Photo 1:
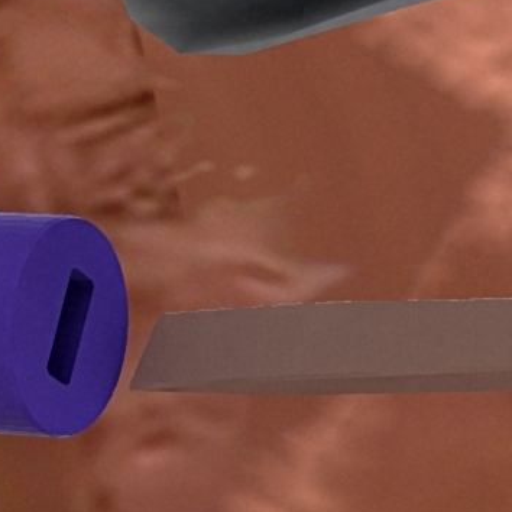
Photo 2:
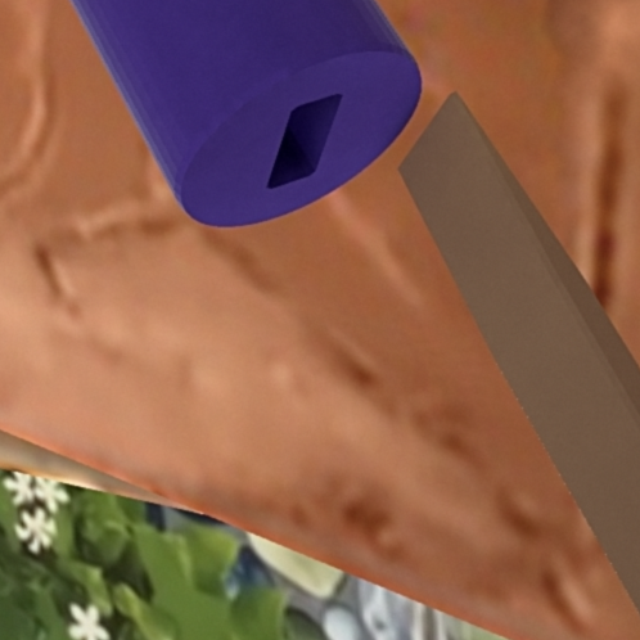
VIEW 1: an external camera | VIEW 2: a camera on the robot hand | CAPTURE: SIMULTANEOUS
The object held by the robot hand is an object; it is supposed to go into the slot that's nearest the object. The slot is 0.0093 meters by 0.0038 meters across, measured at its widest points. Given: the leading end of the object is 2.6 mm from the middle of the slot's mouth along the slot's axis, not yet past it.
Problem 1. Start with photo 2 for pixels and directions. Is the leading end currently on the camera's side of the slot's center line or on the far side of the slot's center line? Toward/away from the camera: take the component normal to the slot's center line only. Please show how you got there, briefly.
Photo 2: leading end at x=427, y=131, slot at x=303, y=142
Photo 1: leading end at x=146, y=351, slot at x=70, y=326
Let g be the gap along the axis, d the offset away from photo 2's camera, and s the offset to the right in photo 2
s ≈ 7.2 mm
In photo 2 it looks 3.6 mm out along the axis: 0.9 g + 0.44 d - 0.02 s = 3.6
In photo 1 it looks 1.7 mm across the axis (down is positive): 0.98 d - 0.17 s = 1.7
Solving: g = 2.7 mm, d = 3.0 mm
Answer: Far side
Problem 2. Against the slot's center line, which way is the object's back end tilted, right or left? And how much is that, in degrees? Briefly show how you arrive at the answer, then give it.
Leading end at x=427, y=131
20 mm back along its center line: x=582, y=393
If it were straight, that would be at x=598, y=394
The difference has a component of 13.5 px left
At about 17.0 px/mm, that's 13.5 / 17.0 = 0.8 mm
Its back end leans asin(0.8 / 20) = 2° that way, so its leading end points right
Answer: 2° left
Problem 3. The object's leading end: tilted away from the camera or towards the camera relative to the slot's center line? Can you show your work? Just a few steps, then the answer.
If it were straight, the object would be seen about 66° from end-on
It's seen about 61° from end-on
Its back end leans 66 - 61 = 5° towards the camera, so its leading end points away from the camera
Answer: Away
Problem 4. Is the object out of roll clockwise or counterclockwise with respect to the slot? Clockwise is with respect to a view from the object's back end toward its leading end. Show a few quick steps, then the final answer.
Across its leading end, its midline runs from x=399, y=171 to x=456, y=91
Matched to the slot, that would run from x=413, y=168 to x=441, y=93
So it's rolled about 17° clockwise
Answer: Clockwise
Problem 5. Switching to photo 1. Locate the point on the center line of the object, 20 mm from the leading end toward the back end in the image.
x=354, y=347
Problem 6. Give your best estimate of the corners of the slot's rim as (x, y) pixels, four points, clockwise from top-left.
x=72, y=265, x=95, y=282, x=68, y=388, x=45, y=371
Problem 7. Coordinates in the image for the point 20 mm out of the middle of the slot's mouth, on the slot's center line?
x=285, y=339
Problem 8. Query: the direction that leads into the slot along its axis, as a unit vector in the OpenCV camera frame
[-0.79, -0.04, 0.61]
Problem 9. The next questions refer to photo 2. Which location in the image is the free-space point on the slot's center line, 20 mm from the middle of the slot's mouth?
x=462, y=408
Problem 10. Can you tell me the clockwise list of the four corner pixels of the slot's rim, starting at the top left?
x=292, y=107, x=343, y=91, x=314, y=174, x=265, y=190
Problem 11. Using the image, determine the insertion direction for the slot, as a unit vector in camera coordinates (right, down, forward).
[-0.45, -0.69, 0.57]
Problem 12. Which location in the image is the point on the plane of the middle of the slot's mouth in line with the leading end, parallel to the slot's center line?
x=407, y=101
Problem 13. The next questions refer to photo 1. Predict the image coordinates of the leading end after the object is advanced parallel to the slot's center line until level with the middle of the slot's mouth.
x=118, y=350
